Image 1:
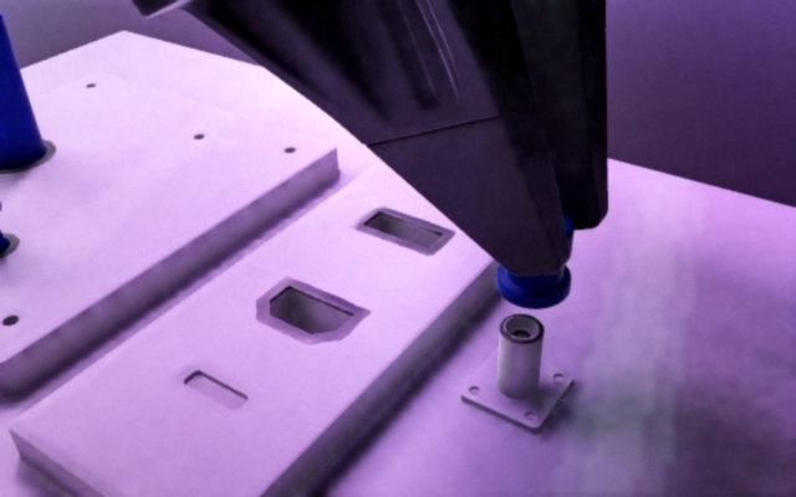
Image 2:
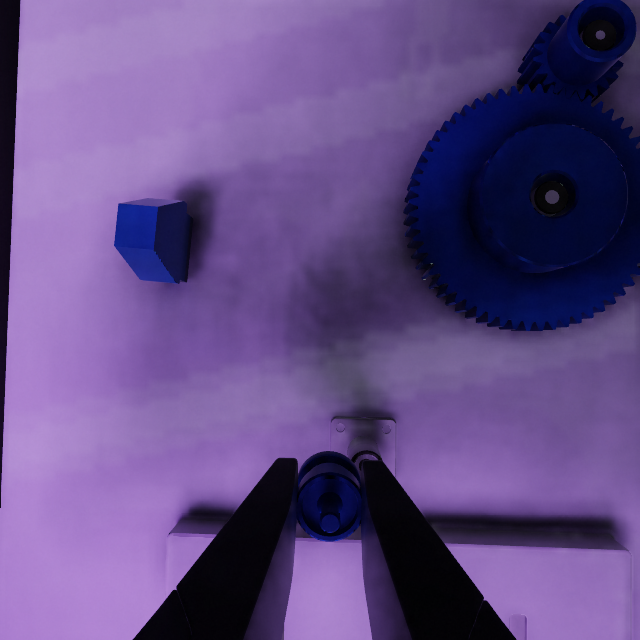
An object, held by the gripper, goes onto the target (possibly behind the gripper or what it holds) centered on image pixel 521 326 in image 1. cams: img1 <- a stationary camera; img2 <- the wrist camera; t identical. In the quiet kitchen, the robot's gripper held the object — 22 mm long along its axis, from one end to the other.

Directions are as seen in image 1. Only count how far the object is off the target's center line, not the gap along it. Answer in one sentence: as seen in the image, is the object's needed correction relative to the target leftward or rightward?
Its needed correction is leftward.
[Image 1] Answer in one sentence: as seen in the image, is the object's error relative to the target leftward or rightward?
Its error is rightward.
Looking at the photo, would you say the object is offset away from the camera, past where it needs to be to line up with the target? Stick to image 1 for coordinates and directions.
Yes
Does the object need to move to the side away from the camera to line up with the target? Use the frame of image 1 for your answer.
No
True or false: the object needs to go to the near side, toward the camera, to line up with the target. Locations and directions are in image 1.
True
